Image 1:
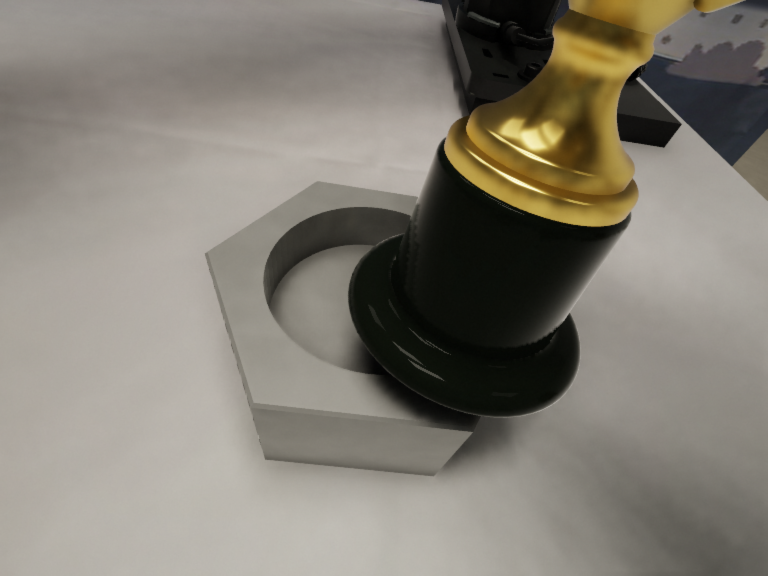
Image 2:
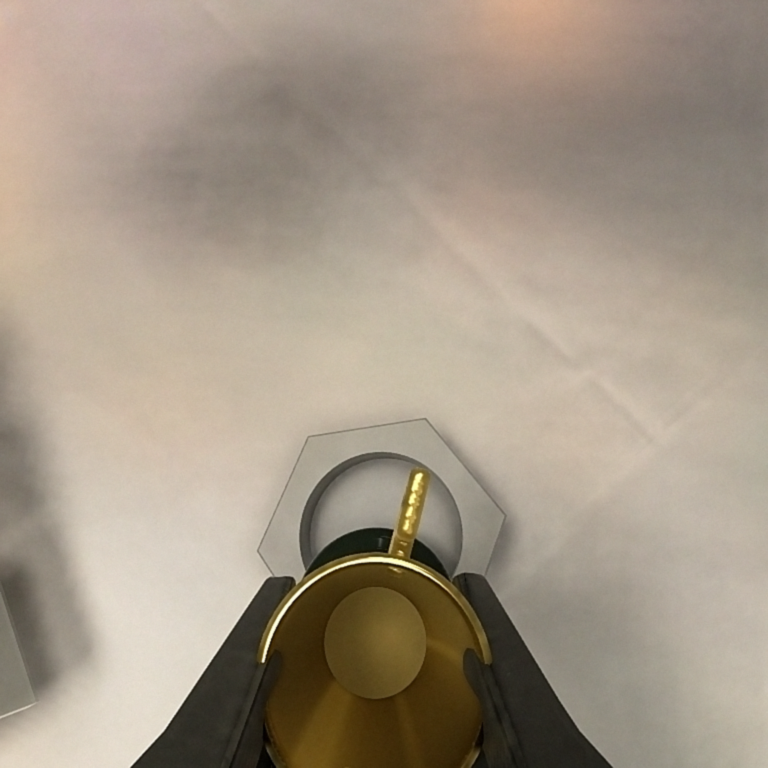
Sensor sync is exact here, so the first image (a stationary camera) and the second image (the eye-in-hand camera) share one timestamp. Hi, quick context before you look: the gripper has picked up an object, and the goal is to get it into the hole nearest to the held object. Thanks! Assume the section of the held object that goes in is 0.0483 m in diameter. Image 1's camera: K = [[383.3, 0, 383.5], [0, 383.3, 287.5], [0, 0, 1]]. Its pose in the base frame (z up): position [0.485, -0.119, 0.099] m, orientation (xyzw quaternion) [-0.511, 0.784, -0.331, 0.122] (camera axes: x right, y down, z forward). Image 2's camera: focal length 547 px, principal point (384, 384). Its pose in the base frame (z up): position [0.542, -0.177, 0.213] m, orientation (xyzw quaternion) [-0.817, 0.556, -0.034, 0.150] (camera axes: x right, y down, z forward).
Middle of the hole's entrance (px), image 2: (379, 533)
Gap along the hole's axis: 8 mm
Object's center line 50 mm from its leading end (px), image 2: (375, 633)
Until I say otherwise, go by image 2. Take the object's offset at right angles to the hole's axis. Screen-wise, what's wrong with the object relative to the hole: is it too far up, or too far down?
It's too far down on the screen.
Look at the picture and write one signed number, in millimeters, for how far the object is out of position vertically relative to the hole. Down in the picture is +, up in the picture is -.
+22 mm
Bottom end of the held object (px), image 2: (376, 611)
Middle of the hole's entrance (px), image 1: (377, 275)
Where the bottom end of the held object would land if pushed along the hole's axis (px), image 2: (379, 608)
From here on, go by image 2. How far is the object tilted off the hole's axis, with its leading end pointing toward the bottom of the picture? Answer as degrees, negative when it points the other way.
1
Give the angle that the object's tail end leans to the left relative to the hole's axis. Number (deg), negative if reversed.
-7
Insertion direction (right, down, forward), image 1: [-0.15, 0.64, 0.75]
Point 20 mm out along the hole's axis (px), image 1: (390, 210)
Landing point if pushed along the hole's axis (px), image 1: (452, 331)
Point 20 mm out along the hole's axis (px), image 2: (371, 532)
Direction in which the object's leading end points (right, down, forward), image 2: [-0.01, 0.30, 0.95]
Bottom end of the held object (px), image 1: (463, 309)
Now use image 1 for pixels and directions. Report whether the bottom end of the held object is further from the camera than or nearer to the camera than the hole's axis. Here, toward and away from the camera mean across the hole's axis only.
Nearer
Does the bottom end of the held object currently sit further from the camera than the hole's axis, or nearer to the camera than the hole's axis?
Nearer
